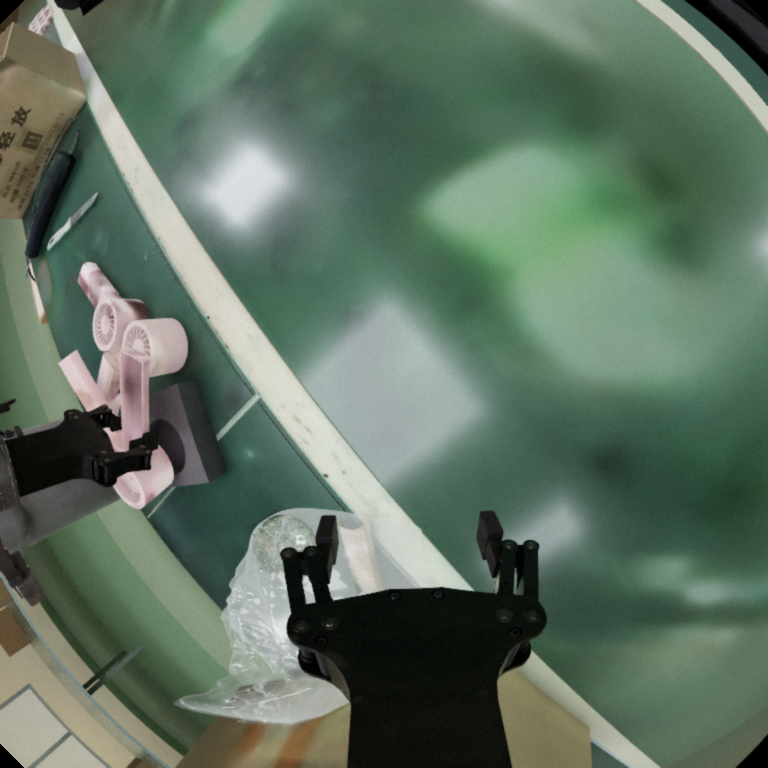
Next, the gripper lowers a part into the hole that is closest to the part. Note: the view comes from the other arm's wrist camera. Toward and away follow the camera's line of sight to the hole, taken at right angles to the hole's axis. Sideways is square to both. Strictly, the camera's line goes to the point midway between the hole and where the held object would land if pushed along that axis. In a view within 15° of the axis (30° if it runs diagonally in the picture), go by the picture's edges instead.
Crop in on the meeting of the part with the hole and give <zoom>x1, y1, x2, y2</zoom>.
<zoom>90, 390, 240, 540</zoom>
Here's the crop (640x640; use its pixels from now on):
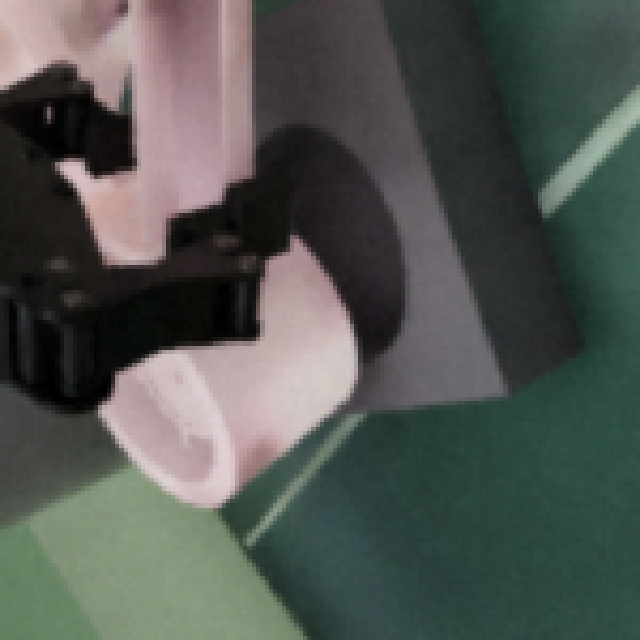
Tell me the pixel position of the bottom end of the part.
(274, 308)
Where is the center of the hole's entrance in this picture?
(321, 245)
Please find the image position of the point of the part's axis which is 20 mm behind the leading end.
(224, 345)
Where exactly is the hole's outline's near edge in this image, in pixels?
(391, 214)
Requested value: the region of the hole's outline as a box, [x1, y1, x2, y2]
[245, 123, 407, 363]
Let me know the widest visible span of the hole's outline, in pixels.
251 px
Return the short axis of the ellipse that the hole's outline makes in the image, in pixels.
144 px
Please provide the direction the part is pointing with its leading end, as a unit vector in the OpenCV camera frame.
[0.21, -0.31, 0.93]
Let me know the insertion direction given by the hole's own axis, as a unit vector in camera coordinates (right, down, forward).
[0.24, -0.16, 0.96]
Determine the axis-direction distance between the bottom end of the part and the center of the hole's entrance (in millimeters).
8.3 mm
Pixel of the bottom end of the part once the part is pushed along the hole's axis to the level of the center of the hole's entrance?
(296, 299)
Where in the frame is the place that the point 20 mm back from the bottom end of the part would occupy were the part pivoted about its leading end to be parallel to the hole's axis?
(219, 333)
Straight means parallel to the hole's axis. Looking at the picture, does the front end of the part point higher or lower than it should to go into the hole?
higher
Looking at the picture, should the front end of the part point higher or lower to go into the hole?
lower
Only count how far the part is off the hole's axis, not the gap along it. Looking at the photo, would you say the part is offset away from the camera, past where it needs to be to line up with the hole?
Yes
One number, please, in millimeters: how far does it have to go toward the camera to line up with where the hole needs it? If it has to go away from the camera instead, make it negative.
+19.9 mm
